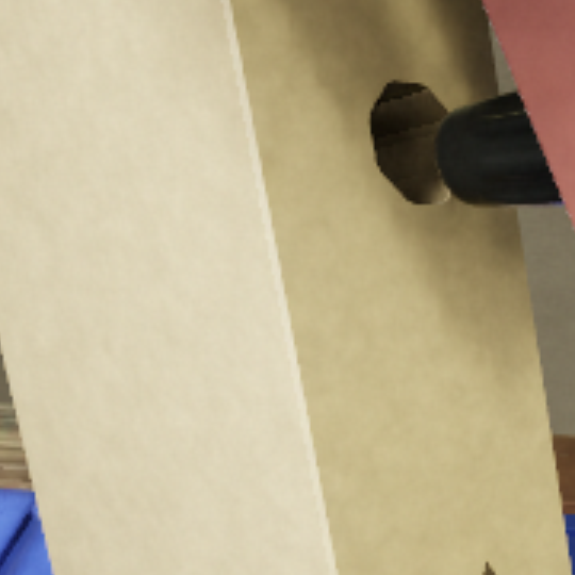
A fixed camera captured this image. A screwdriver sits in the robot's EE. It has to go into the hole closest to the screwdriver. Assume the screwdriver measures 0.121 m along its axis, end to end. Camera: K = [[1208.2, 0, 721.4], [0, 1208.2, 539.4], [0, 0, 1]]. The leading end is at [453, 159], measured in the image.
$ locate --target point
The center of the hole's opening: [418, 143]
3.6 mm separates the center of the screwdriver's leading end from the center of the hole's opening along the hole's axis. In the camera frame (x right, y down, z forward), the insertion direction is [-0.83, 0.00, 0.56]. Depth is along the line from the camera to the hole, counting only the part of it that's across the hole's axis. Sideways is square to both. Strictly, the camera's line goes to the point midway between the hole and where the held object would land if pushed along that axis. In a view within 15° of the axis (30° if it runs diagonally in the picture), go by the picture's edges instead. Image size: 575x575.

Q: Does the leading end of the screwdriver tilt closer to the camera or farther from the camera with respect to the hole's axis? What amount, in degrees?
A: Closer, 9°
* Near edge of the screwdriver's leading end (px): [427, 167]

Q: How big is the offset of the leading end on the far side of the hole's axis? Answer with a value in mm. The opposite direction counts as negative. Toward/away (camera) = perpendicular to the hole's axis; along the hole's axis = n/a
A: 0.7

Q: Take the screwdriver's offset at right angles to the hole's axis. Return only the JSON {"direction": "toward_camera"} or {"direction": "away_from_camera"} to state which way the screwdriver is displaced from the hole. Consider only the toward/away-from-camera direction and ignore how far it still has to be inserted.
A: {"direction": "away_from_camera"}

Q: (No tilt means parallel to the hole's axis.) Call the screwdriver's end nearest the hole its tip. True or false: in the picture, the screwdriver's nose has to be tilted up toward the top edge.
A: False
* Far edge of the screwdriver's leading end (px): [478, 152]
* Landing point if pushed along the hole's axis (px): [429, 165]
